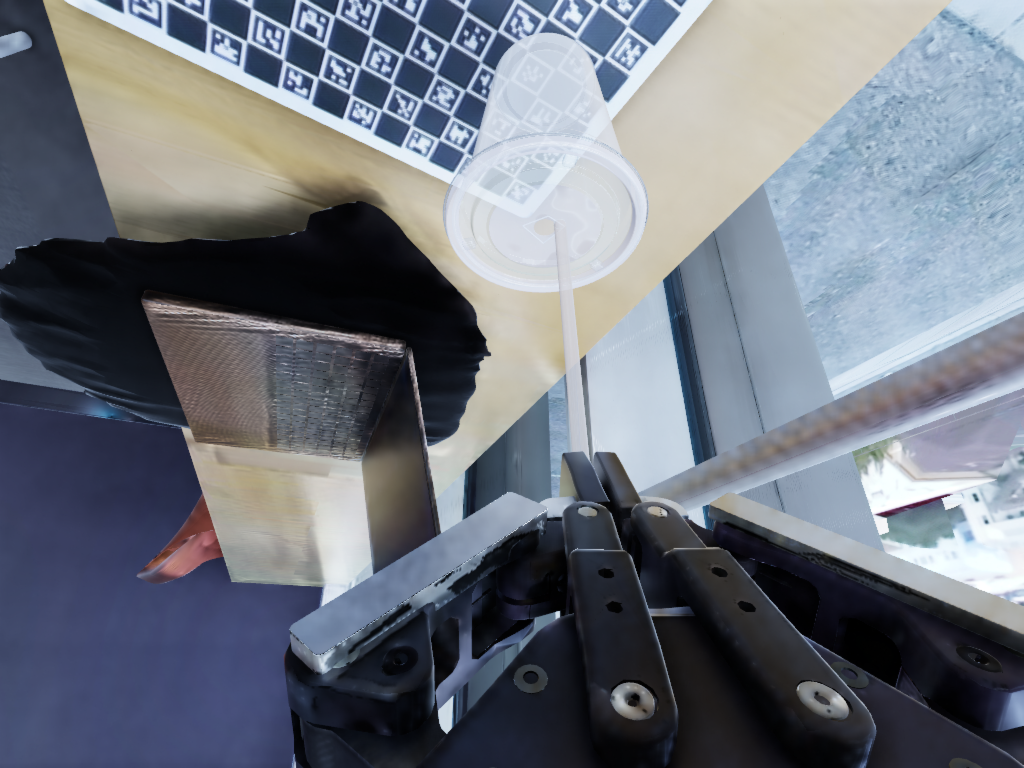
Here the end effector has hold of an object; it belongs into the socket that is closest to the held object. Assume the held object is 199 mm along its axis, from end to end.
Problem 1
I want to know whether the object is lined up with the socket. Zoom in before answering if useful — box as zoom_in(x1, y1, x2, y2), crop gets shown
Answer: zoom_in(510, 180, 640, 310)
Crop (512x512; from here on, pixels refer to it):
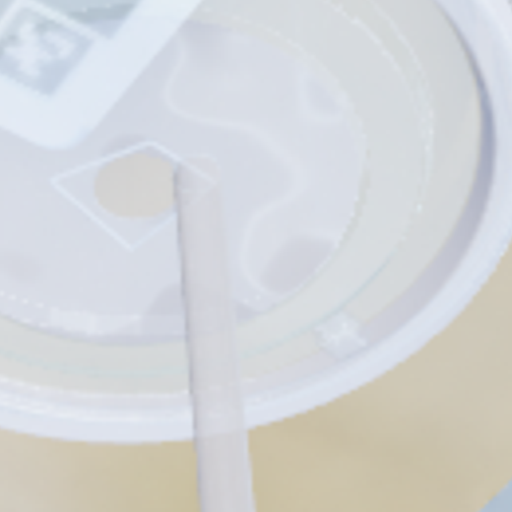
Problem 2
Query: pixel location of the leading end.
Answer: (196, 173)
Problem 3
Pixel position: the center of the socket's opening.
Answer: (128, 197)
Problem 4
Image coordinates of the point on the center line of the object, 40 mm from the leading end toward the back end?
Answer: (217, 405)
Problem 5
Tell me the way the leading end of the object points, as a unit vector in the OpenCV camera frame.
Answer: [-0.01, -0.83, 0.56]
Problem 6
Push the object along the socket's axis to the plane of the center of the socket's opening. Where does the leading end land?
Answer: (195, 152)
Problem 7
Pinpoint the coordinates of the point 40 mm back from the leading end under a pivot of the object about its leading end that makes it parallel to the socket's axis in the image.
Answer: (212, 427)
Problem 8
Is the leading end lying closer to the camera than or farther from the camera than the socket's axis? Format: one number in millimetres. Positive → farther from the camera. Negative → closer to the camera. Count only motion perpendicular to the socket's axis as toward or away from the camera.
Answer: -7
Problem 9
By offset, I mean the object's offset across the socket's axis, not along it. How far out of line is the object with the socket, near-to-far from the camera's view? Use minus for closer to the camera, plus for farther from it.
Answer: -7 mm
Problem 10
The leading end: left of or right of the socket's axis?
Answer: Right
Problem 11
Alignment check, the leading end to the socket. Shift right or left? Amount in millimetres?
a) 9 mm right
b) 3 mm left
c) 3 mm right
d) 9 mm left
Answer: d
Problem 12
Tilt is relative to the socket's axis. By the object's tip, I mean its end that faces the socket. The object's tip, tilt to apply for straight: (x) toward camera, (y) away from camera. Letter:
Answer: x
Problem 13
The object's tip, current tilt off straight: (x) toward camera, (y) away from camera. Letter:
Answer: y
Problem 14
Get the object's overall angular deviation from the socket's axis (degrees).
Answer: 5 deg
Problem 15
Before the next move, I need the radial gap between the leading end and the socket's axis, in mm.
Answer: 11 mm
